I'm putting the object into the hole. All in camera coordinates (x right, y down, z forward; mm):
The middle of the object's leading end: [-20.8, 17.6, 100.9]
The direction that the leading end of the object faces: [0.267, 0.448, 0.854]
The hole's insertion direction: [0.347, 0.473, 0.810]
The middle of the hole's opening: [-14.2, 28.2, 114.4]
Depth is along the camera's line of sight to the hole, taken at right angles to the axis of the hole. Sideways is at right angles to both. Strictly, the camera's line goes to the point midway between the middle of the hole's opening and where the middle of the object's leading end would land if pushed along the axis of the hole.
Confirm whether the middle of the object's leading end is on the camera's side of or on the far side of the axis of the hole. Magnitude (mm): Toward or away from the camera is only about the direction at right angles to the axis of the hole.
1.5 mm to the far side
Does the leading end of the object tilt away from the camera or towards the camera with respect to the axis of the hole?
Away
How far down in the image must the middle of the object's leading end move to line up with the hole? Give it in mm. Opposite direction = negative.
1.8
